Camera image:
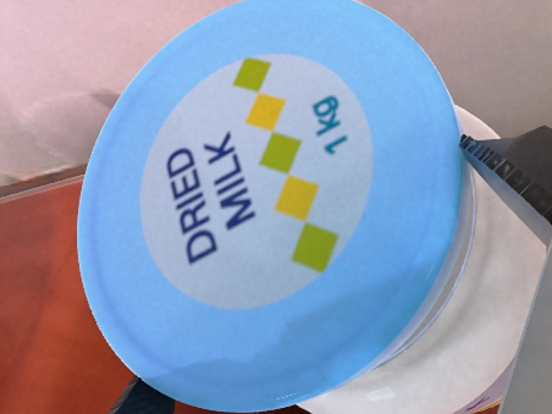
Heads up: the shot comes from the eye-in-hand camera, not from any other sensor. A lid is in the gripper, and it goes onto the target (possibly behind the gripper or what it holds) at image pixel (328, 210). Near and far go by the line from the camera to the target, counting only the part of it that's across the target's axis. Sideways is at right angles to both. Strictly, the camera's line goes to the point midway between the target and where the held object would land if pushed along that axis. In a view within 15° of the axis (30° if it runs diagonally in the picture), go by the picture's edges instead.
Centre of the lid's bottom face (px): [276, 181]
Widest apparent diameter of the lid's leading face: 399 px
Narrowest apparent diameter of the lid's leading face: 340 px
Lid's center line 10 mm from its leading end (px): [260, 174]
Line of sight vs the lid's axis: 31°
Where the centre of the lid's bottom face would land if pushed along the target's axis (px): [327, 211]
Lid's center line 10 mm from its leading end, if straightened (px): [256, 170]

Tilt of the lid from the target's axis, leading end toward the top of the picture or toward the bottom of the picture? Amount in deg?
3° up

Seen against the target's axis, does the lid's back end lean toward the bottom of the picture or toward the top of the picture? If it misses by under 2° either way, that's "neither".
Down

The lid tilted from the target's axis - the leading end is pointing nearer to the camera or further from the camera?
Further

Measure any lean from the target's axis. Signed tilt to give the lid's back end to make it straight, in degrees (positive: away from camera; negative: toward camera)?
+11°
